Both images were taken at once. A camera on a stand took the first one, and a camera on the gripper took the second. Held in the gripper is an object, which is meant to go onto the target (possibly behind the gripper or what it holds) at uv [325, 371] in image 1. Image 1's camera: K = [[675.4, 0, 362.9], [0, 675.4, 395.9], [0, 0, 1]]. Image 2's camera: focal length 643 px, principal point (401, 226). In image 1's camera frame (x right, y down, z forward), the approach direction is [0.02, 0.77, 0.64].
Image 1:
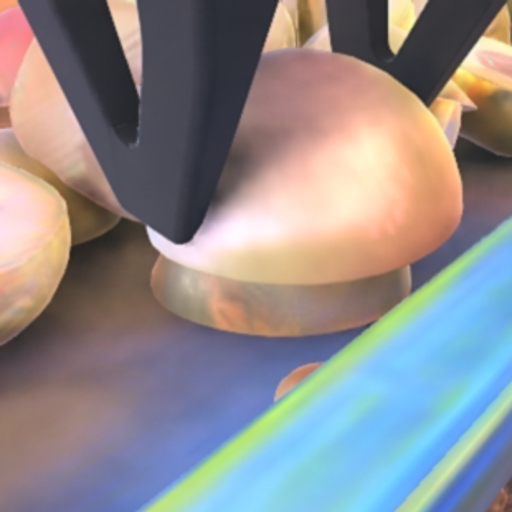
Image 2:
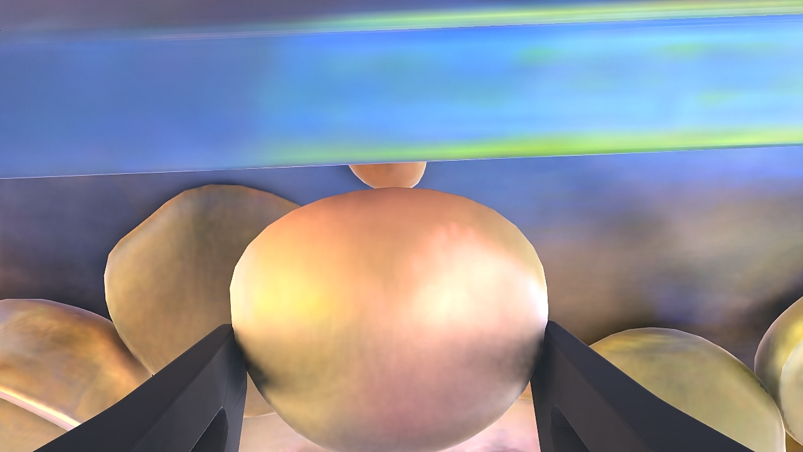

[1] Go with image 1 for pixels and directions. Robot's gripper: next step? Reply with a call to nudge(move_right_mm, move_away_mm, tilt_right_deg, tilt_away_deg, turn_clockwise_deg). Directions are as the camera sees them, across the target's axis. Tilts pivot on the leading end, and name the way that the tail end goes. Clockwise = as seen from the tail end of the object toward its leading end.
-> nudge(1.3, -0.8, 0, -1, 0)

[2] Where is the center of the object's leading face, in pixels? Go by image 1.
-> (306, 210)

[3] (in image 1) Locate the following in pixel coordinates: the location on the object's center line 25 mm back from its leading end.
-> (294, 58)

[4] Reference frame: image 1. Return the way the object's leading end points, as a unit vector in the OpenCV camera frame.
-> [0.02, 0.78, 0.63]

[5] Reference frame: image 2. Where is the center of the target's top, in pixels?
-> (384, 171)

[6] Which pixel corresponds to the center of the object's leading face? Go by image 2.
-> (391, 304)

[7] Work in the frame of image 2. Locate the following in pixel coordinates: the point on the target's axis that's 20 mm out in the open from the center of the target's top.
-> (387, 235)

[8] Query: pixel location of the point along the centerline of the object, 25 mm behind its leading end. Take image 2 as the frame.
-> (393, 433)

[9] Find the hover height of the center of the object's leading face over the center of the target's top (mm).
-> 36.3 mm

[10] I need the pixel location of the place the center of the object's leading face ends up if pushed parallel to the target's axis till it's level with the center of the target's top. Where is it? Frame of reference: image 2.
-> (386, 176)

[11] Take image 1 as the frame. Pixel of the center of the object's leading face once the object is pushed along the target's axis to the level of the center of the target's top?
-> (319, 370)

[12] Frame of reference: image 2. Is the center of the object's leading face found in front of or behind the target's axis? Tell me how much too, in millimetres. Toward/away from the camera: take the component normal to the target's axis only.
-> behind, 1.5 mm

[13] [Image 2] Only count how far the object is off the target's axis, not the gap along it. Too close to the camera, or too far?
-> Too far.
